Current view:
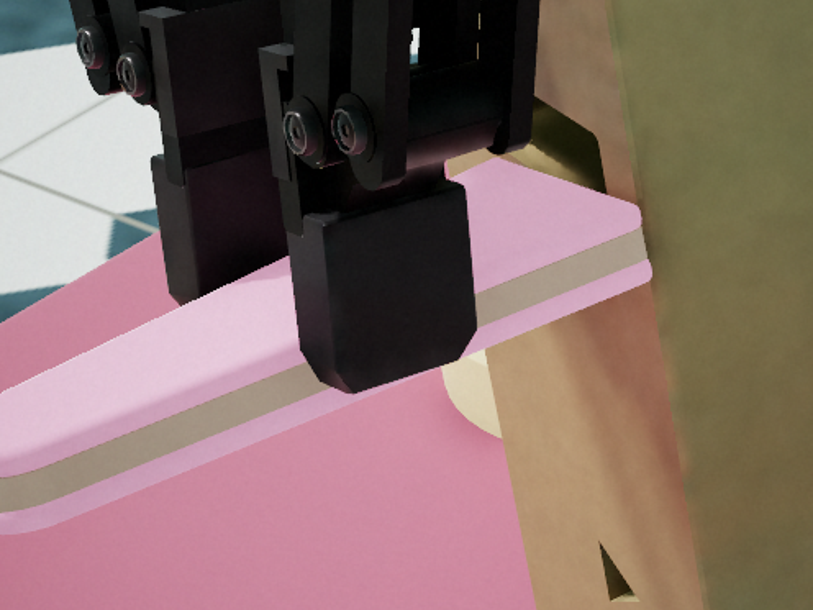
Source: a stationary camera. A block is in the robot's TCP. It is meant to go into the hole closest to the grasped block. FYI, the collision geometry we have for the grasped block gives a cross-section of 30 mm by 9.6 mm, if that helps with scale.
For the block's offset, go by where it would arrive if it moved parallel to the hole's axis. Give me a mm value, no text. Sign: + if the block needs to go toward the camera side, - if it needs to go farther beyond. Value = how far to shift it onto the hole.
-13.1

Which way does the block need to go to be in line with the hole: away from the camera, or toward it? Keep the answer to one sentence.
It needs to go away from the camera.

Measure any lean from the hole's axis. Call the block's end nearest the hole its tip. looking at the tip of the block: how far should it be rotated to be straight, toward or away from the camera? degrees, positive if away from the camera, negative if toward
-4.9°

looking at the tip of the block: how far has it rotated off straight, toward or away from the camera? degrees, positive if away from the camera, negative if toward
+4.9°

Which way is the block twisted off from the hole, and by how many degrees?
Counterclockwise, 8.1°

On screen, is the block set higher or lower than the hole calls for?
lower

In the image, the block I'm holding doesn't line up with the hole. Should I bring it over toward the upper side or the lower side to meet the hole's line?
upper
